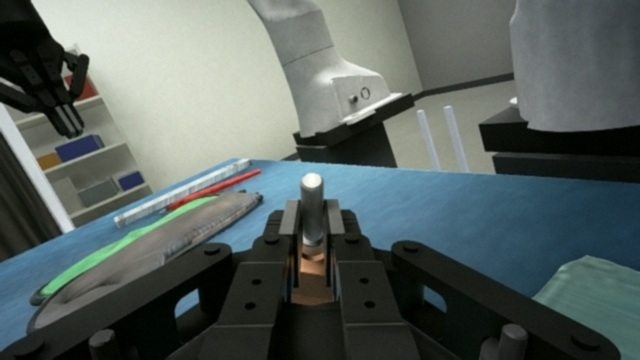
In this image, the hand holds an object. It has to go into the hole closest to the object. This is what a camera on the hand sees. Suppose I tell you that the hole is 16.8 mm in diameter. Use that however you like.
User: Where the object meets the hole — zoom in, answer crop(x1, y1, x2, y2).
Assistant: crop(250, 130, 410, 290)
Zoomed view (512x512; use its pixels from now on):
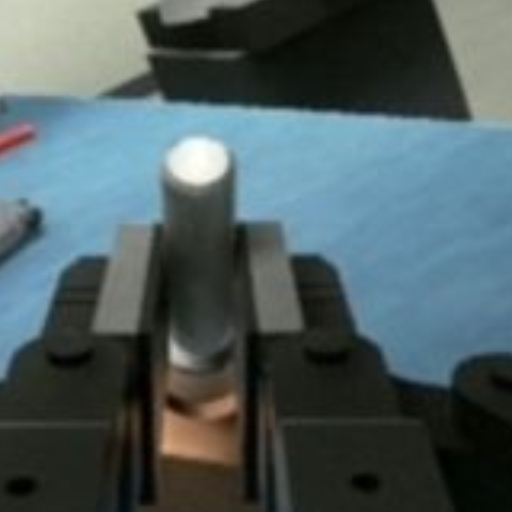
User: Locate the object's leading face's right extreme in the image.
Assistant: (251, 361)
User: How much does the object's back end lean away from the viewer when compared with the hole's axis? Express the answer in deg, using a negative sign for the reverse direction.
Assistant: -12
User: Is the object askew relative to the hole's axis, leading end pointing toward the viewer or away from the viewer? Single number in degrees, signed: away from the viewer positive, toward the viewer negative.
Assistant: 12
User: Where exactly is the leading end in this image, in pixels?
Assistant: (202, 362)
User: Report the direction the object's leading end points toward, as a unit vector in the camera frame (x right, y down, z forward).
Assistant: [0.00, 0.65, 0.76]
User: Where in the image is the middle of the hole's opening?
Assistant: (202, 378)
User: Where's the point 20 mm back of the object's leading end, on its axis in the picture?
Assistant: (200, 291)
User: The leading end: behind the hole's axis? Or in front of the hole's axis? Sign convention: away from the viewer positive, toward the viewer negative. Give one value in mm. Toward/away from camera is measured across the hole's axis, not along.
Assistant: -2
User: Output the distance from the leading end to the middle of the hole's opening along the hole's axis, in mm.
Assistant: 6 mm
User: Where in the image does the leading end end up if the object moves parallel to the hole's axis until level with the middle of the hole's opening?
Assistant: (202, 387)
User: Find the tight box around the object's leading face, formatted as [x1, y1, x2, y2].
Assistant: [152, 319, 251, 406]
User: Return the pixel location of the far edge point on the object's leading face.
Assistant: (201, 319)
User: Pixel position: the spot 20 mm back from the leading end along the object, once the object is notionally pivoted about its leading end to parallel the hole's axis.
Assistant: (201, 270)
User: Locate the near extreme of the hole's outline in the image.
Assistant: (202, 419)
